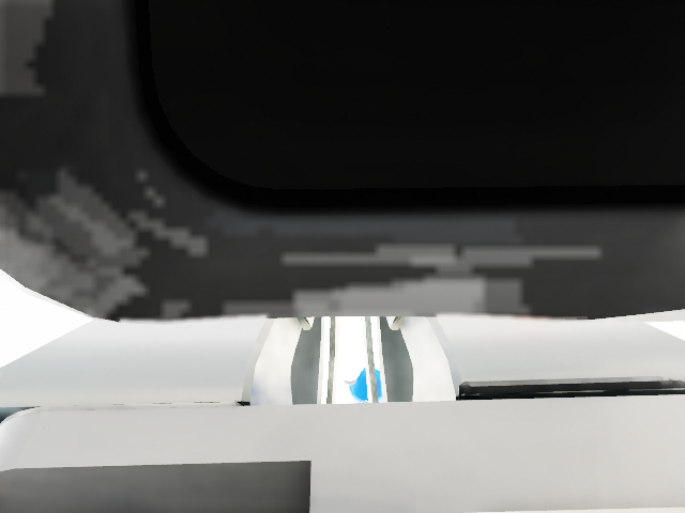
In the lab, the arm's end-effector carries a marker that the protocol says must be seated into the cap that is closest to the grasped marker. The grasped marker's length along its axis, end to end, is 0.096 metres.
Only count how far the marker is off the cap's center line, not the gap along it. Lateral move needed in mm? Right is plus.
4.8 mm
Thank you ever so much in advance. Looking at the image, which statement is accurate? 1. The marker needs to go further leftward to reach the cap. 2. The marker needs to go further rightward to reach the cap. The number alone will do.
2
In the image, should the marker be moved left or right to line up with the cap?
Right
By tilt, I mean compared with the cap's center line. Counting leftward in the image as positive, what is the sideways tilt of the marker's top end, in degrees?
-3°
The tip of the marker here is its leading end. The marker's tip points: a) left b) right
a
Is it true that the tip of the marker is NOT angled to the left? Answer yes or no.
no
